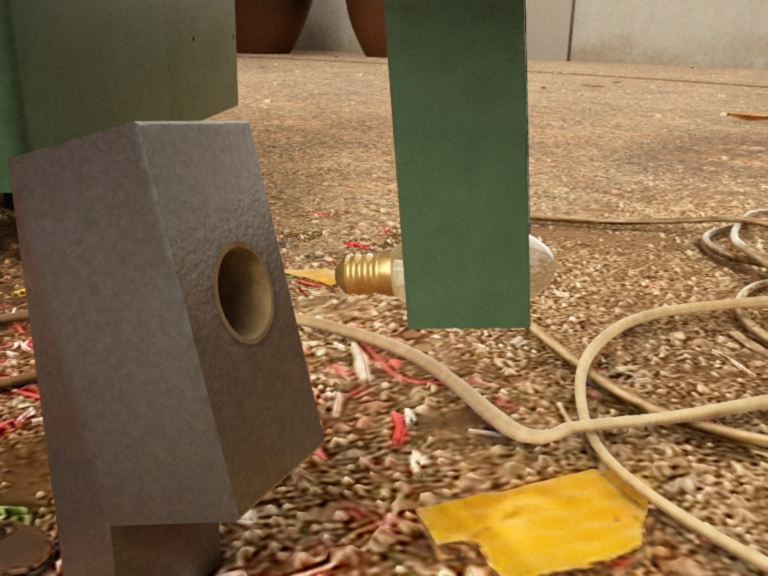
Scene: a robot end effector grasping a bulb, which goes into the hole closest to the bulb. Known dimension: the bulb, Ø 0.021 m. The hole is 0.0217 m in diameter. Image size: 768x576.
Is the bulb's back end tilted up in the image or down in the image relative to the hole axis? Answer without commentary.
down
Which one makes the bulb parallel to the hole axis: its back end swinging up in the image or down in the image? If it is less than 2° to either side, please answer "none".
up
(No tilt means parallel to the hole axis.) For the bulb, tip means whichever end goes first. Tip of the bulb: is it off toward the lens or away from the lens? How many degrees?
Toward the lens, 10°
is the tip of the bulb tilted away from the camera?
no
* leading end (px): (336, 275)
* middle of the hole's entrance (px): (245, 292)
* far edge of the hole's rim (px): (269, 288)
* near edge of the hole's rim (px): (219, 297)
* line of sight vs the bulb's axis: 74°
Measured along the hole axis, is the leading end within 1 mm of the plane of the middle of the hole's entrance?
no
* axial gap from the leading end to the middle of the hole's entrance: 24.0 mm
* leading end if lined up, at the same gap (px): (336, 276)
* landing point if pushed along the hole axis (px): (245, 291)
